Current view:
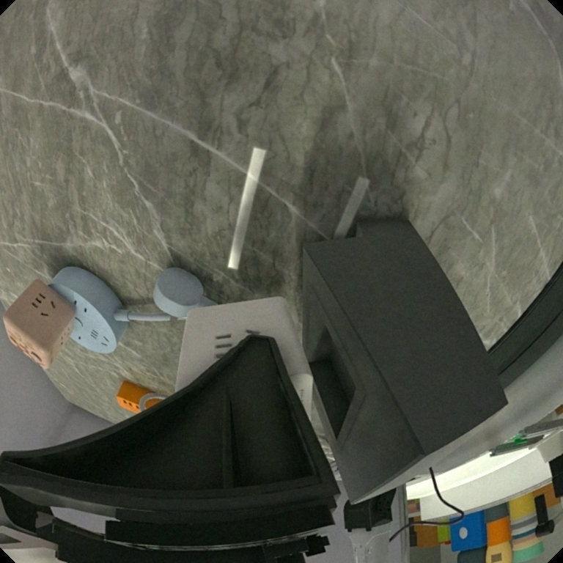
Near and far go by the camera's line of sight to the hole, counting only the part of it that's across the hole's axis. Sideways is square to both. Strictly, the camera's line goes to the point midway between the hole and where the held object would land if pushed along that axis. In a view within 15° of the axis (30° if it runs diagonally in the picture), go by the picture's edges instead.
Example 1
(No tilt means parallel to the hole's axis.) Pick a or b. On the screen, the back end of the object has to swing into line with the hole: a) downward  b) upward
a
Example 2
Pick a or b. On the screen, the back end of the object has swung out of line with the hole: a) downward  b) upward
b
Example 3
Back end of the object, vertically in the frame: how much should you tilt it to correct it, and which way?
2°, down
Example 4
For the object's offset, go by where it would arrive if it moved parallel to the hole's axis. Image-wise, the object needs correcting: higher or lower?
Lower
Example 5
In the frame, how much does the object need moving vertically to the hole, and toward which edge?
7.1 mm, toward the bottom edge
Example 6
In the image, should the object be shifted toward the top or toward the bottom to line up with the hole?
Toward the bottom
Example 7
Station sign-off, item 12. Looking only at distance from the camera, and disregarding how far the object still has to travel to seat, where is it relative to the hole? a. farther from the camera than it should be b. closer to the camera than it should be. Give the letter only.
a
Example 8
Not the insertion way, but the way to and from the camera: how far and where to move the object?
7.9 mm closer to the camera
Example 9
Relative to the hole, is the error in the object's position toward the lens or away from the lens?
Away from the lens
